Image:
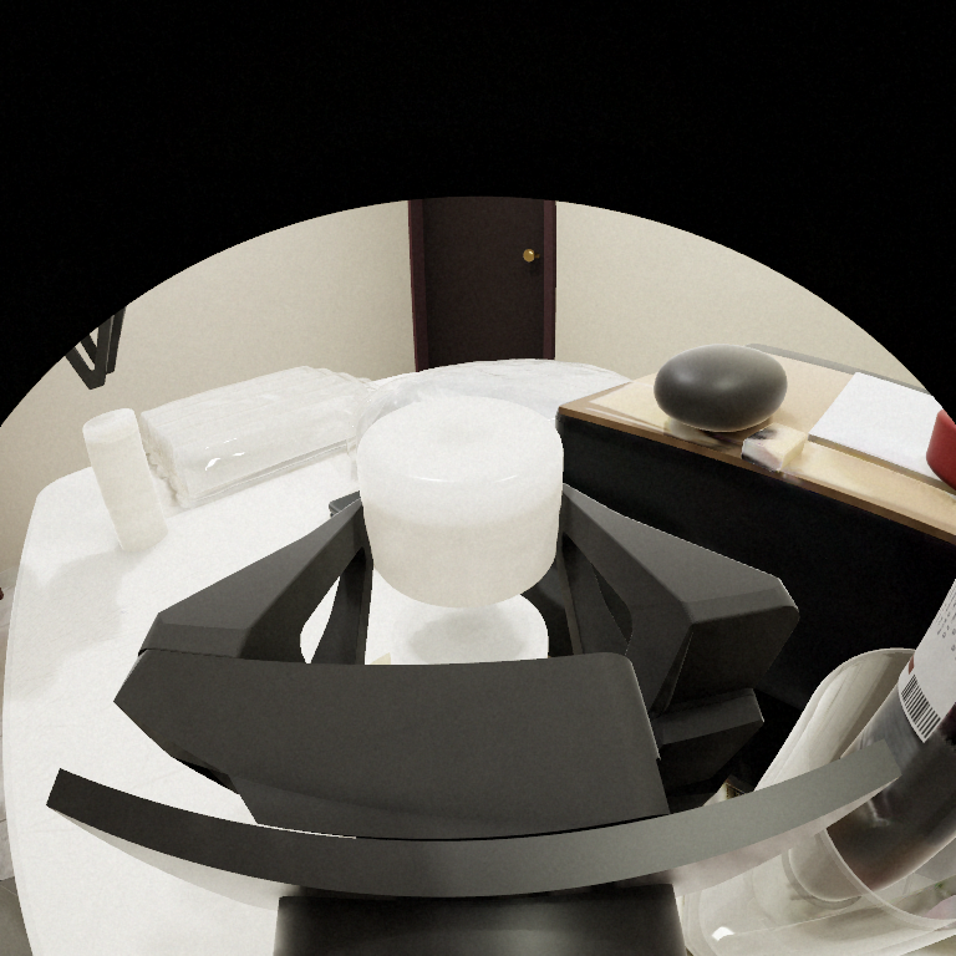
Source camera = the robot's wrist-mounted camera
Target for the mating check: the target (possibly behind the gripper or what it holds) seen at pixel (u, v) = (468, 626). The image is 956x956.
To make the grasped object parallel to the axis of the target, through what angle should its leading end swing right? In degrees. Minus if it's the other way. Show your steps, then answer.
Leading end at (463, 539)
30 mm back along its center line: (459, 448)
If it were straight, that would be at (460, 442)
The difference has a component of 0.8 px left
At about 3.88 px/mm, that's 0.8 / 3.88 = 0.2 mm
Its top leans asin(0.2 / 30) = 0° that way
Final answer: 0
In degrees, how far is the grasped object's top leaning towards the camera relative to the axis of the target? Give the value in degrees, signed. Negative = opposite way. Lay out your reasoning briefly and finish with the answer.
If it were straight, the grasped object would be seen about 57° from end-on
It's seen about 50° from end-on
Its top leans 57 - 50 = 7° closer to the camera, so its leading end points farther from the camera
Final answer: +7
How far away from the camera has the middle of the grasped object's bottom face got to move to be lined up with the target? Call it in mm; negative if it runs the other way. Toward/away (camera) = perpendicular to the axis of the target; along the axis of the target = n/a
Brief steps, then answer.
Leading end at (463, 539), target at (468, 626)
Gap along the axis ≈ 32.6 mm
Pushed straight on, it lands at (467, 621)
Its miss has a component of 5.3 px farther from the camera
Scale that way ≈ 2.08 px/mm
Offset = 5.3 / 2.08 = 2.5 mm
Final answer: -2.5
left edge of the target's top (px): (391, 628)
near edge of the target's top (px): (470, 685)
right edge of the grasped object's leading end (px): (555, 534)
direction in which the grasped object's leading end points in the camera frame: [0.02, 0.84, 0.54]
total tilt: 7°
